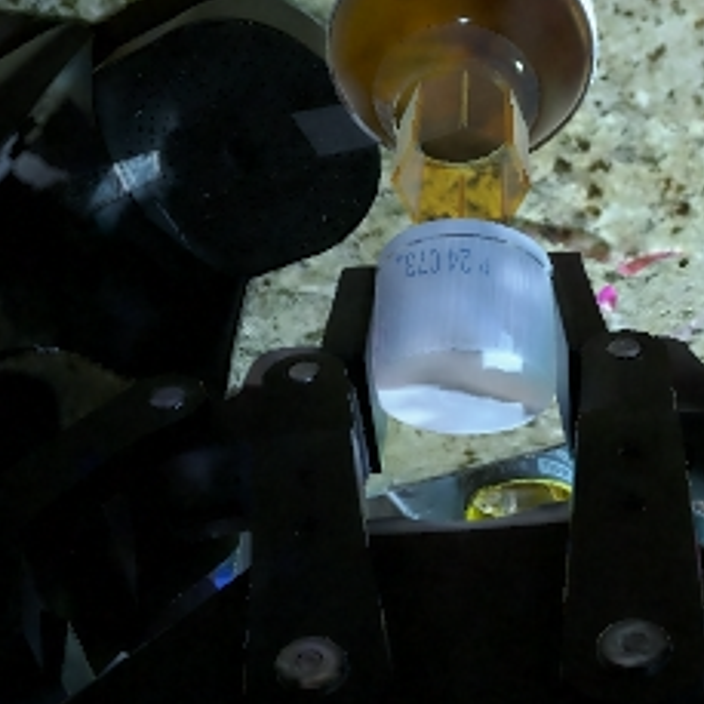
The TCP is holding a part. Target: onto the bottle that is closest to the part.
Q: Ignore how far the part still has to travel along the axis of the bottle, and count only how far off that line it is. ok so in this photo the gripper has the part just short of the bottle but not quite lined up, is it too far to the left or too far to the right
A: too far to the right
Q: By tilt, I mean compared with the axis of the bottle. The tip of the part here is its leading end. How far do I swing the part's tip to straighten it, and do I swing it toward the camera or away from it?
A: 15°, away from the camera
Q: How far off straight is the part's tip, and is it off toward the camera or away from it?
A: 15°, toward the camera
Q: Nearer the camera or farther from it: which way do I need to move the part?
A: Nearer the camera.
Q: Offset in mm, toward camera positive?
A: -8 mm
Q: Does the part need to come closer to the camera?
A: Yes.
